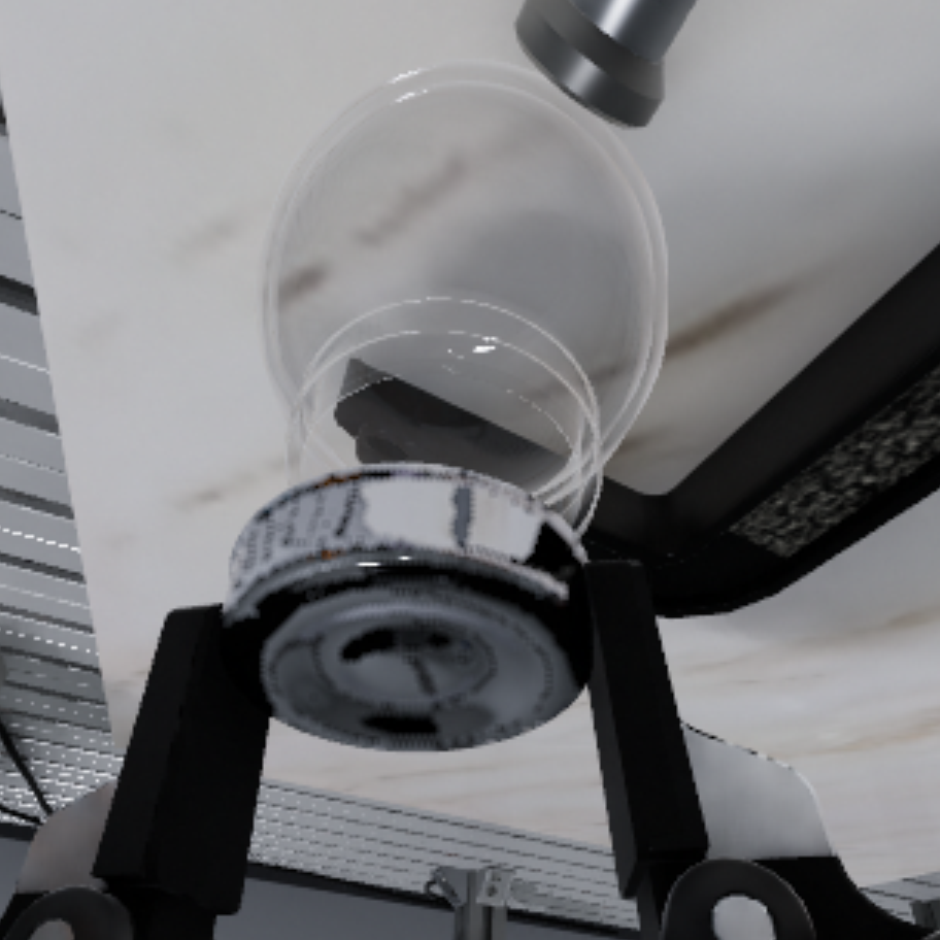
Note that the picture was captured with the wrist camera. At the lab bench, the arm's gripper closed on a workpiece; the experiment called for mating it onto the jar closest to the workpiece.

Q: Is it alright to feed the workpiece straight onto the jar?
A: No. Swing the workpiece's tail end 4 degrees to the left, pivoting on its leading end. Move the workpiece 2.2 mm to the right and 7.1 mm toward the viewer. Then slide it straight on.
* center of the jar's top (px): x=439, y=501
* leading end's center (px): x=412, y=597
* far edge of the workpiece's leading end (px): x=402, y=684
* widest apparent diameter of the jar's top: 319 px
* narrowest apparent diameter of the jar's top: 232 px
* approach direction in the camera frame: [0.08, -0.82, 0.56]
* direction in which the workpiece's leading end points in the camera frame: [0.01, -0.82, 0.58]
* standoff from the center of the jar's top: 13.6 mm
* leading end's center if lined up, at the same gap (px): x=431, y=570
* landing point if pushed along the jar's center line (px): x=421, y=530
